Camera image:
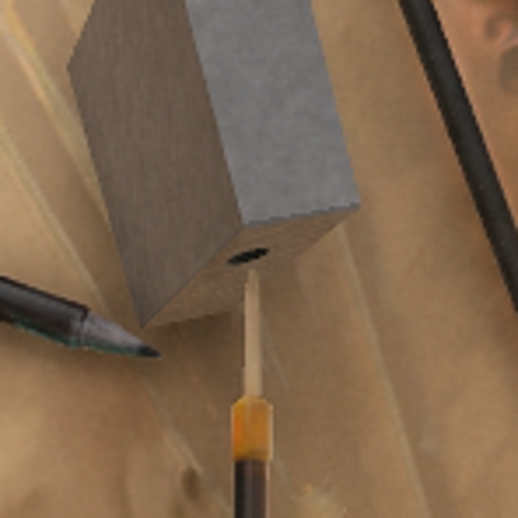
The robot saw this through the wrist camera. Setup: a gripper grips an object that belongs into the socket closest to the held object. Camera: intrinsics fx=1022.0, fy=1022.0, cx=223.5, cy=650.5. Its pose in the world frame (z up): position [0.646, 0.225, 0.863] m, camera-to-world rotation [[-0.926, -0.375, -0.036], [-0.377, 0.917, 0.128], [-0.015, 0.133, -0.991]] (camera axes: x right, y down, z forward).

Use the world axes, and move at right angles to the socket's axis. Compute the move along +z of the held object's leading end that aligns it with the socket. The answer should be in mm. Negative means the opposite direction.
-0.4

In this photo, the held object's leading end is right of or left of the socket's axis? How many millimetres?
right, 0.2 mm

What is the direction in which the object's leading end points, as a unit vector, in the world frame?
[0.37, -0.93, -0.08]

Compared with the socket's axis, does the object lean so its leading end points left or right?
right

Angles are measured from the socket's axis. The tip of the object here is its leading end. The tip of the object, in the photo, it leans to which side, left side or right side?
right

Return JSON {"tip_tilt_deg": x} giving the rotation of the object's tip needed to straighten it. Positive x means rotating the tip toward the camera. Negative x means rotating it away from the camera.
{"tip_tilt_deg": 6}

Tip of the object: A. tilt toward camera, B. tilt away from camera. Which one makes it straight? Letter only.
A

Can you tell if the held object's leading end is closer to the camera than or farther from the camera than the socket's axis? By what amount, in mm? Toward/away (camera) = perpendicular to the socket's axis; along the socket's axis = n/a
Hard to tell from this view: probably between 3.0 mm closer and 7.0 mm farther. I'd look again from closer, or from another side.

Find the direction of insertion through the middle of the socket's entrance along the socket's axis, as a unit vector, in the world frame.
[0.61, -0.79, 0.00]

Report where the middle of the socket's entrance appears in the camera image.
[248, 256]

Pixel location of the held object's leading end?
[252, 269]

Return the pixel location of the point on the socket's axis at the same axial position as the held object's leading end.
[251, 270]

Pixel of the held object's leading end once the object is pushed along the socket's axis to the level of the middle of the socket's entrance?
[249, 255]
